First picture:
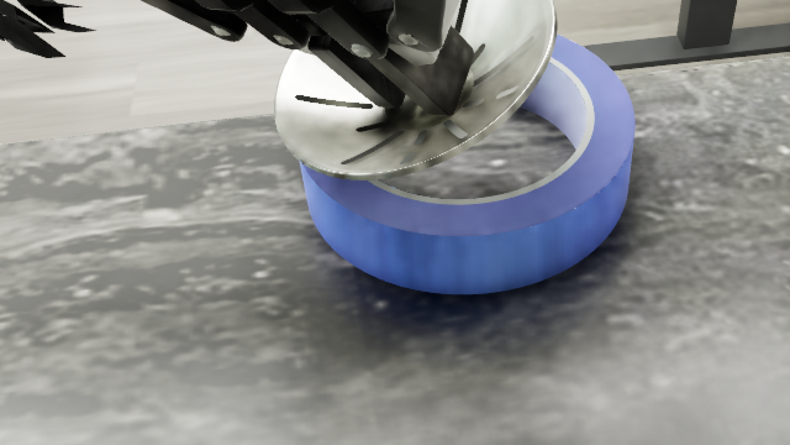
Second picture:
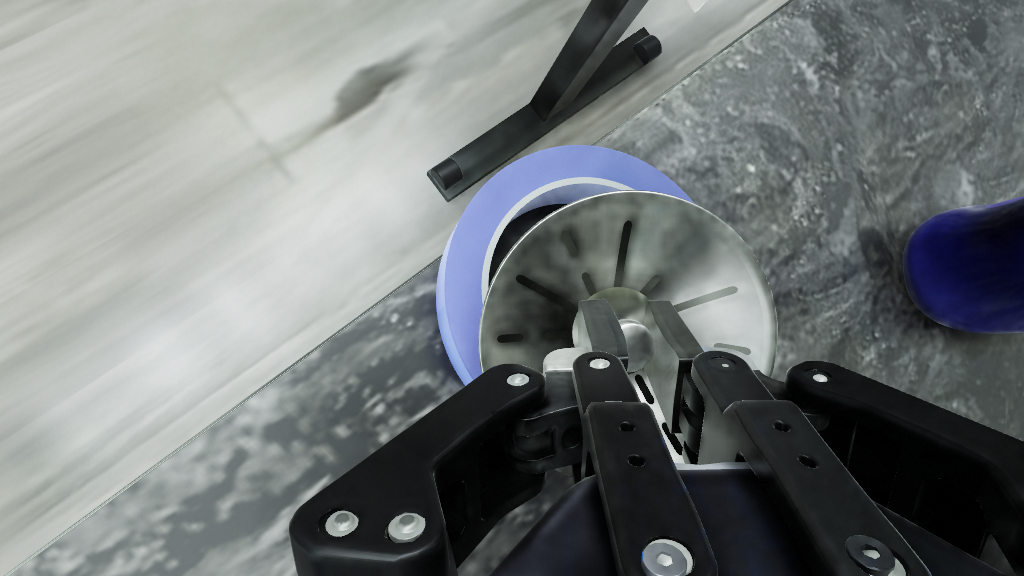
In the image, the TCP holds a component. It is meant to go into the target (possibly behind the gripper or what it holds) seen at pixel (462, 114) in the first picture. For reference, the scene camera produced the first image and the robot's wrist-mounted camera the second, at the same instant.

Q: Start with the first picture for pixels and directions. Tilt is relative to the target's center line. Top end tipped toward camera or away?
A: toward

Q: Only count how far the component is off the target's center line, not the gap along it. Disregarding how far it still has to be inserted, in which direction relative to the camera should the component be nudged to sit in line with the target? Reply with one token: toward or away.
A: away

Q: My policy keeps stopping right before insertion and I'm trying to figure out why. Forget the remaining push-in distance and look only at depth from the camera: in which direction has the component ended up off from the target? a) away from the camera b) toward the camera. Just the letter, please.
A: b

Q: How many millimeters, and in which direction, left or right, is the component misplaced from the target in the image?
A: 9.1 mm, left

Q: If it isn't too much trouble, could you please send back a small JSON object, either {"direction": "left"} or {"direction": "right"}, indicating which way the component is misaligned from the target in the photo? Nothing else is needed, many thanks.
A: {"direction": "left"}

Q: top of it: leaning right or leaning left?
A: left
